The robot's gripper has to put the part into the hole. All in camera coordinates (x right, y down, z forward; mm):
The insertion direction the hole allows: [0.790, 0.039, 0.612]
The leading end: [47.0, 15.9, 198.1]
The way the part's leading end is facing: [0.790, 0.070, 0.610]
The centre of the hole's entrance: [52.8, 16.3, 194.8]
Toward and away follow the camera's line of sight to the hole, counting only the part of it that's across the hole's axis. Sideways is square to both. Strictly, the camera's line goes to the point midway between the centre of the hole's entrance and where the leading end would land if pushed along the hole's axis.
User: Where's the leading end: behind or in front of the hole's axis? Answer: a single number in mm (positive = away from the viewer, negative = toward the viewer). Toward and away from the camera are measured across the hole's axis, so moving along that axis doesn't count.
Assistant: +6.1
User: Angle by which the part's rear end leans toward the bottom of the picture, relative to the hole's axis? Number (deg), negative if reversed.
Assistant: -1.8
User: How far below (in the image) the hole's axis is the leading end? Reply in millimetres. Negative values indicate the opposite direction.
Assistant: -0.8
